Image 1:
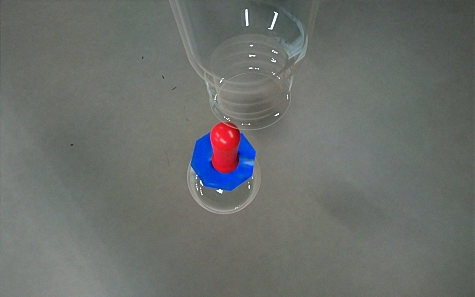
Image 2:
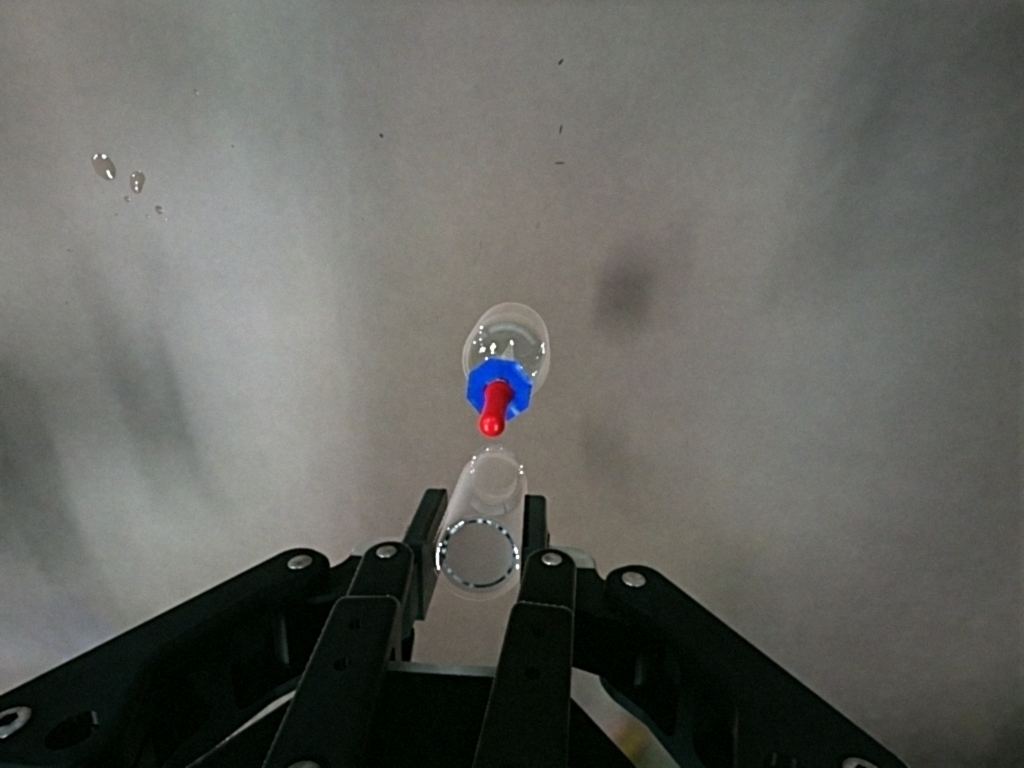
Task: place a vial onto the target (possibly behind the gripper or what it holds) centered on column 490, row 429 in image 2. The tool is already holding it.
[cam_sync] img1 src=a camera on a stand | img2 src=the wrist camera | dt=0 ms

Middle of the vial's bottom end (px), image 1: (250, 97)
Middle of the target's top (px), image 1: (225, 131)
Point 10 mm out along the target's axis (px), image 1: (225, 121)
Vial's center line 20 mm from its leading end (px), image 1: (246, 36)
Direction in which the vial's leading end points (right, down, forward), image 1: [0.08, 0.47, 0.88]
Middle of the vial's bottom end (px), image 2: (496, 469)
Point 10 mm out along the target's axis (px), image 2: (488, 439)
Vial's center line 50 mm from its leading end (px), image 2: (485, 521)
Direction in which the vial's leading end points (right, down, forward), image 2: [0.04, -0.17, 0.98]
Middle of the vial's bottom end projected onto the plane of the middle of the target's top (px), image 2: (502, 438)
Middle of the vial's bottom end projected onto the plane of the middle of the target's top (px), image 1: (243, 131)
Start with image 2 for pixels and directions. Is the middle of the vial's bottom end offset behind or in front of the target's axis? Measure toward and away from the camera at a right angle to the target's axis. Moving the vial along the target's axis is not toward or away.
Behind
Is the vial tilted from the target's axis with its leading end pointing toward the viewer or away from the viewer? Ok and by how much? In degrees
Away, 13 deg
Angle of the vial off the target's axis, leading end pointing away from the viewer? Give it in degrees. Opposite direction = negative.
+13
